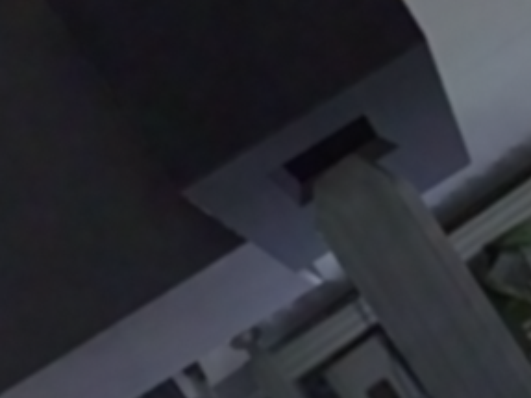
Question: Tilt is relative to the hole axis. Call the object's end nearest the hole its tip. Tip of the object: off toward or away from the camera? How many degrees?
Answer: Toward, 4°

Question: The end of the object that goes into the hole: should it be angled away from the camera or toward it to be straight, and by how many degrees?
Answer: Away from the camera, 4°

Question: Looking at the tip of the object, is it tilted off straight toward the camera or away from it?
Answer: Toward

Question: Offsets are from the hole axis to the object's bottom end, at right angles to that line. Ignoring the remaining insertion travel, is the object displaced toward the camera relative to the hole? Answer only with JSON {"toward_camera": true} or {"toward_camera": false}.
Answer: {"toward_camera": true}

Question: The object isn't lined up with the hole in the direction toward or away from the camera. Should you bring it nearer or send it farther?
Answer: Farther

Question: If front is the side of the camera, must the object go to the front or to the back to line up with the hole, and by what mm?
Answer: To the back, 9.1 mm.
